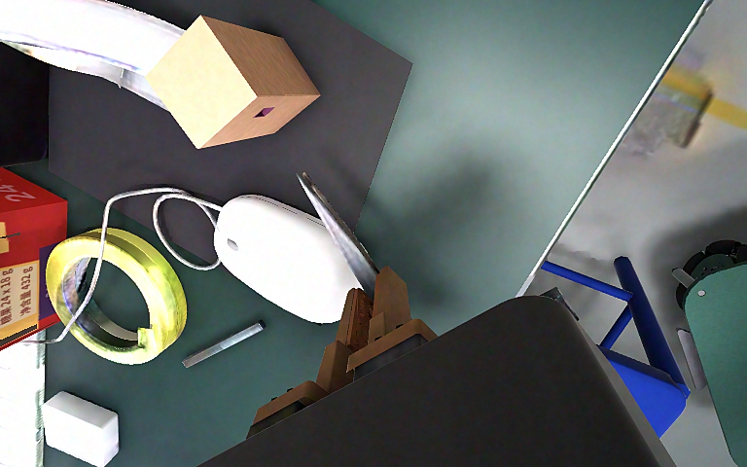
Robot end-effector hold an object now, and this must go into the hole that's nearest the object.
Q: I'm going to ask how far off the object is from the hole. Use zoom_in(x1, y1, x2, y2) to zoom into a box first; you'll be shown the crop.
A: zoom_in(190, 50, 370, 230)
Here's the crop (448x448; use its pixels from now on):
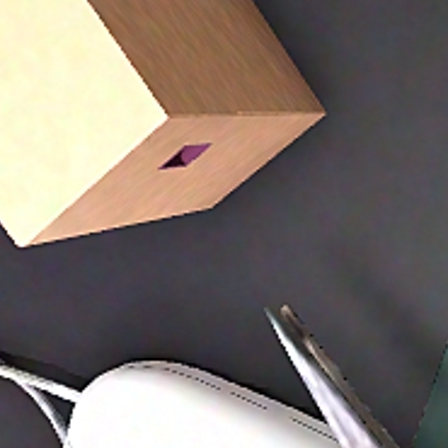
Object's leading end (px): [276, 306]
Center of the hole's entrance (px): [185, 156]
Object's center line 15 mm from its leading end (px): [320, 371]
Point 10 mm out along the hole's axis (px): [217, 202]
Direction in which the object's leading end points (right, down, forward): [-0.56, -0.83, 0.06]
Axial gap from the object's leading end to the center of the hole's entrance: 32.3 mm
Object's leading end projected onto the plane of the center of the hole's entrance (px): [174, 159]

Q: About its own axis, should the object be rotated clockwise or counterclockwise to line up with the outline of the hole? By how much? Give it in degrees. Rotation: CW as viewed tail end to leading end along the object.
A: Unclear from this view: somewhere between 22° clockwise and 9° counterclockwise. I'd look again from closer, or from another side.

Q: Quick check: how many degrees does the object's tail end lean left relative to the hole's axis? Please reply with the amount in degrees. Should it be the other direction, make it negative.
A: 1

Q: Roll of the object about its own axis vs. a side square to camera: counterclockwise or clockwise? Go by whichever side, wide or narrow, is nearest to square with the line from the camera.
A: Counterclockwise

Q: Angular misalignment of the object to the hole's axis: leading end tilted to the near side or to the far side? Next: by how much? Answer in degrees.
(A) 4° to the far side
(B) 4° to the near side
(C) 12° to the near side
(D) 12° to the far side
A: D

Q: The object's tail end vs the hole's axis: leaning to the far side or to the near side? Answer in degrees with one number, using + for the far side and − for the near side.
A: -12
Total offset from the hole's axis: 3.5 mm
